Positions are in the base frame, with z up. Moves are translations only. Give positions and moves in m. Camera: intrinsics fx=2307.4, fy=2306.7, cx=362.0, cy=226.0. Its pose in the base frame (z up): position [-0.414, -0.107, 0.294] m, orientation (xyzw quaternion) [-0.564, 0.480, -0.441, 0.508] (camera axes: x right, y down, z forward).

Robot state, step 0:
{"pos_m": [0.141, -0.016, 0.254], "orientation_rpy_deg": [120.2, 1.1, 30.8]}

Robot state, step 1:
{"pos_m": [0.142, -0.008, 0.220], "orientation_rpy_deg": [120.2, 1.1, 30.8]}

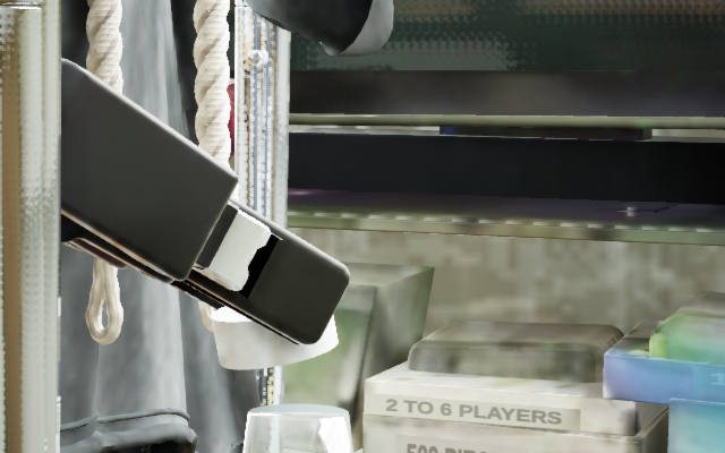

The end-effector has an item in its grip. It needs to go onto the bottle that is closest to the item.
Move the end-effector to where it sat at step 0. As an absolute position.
[0.141, -0.016, 0.254]
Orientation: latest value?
[120.2, 1.1, 30.8]
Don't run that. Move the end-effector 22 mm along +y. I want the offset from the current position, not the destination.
[0.000, 0.022, 0.000]
